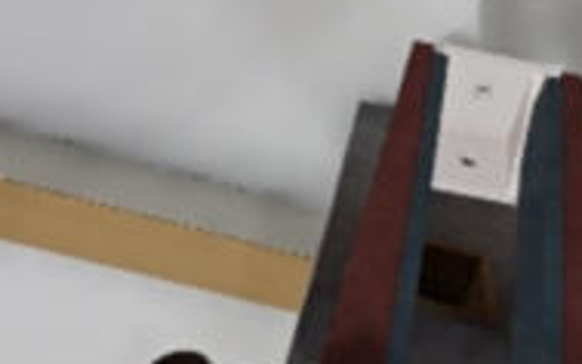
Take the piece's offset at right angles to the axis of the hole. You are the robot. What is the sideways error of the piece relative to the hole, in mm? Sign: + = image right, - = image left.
-2 mm
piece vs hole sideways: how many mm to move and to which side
2 mm, right
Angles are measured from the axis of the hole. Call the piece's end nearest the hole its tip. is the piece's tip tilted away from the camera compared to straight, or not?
yes
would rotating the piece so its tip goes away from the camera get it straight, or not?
no
